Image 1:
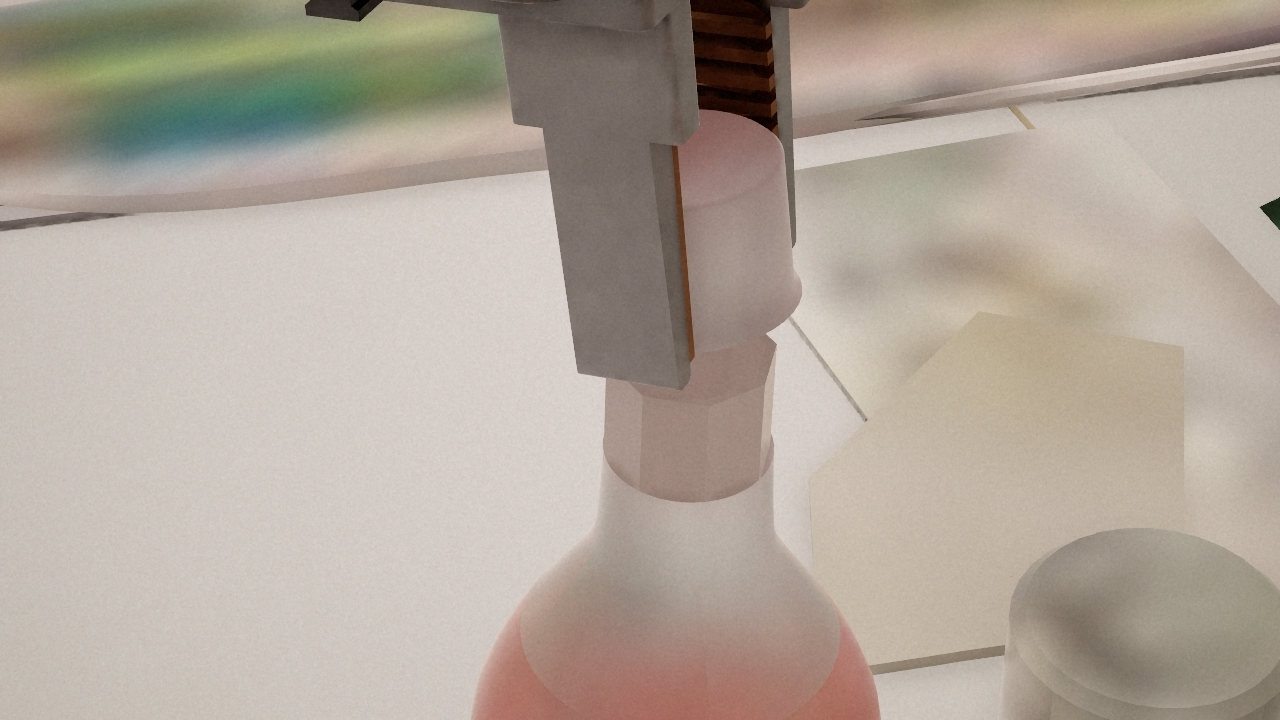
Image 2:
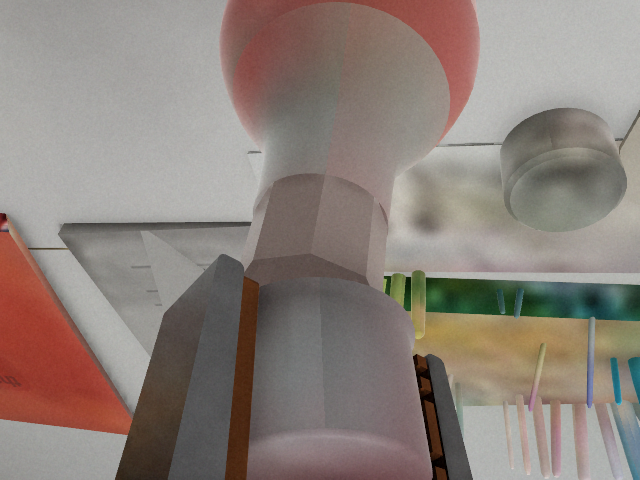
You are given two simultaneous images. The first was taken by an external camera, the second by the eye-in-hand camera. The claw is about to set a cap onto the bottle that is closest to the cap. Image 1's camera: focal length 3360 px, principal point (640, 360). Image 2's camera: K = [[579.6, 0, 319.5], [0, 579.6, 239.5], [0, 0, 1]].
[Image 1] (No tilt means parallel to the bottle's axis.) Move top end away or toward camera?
toward
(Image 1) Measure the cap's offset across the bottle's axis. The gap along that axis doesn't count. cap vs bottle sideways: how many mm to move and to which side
0.7 mm, right
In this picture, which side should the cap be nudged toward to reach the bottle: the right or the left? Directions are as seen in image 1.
It should be nudged toward the right.
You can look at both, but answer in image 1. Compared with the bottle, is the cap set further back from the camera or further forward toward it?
Further back
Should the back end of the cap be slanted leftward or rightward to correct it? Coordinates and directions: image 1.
It should be slanted rightward.
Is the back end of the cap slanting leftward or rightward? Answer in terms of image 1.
It slants leftward.
